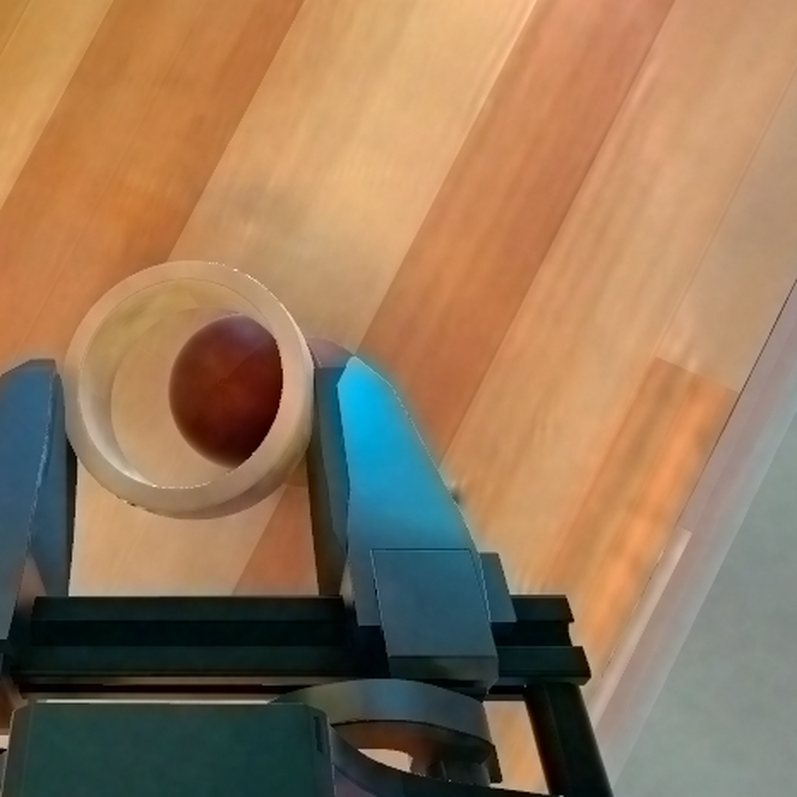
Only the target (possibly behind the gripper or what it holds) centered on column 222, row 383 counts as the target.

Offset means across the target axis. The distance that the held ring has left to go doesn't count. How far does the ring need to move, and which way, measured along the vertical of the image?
4 mm toward the top
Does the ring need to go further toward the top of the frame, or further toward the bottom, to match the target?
Further toward the top
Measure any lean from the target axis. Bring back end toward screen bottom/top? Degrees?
Toward screen bottom, 8°
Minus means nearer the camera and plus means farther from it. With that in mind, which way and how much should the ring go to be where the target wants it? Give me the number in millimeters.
-2 mm
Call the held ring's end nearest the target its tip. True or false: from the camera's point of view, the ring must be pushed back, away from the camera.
False
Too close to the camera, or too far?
Too far.
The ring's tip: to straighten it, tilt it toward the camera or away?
Toward, by 2°.
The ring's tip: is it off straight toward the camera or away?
Away, by 2°.
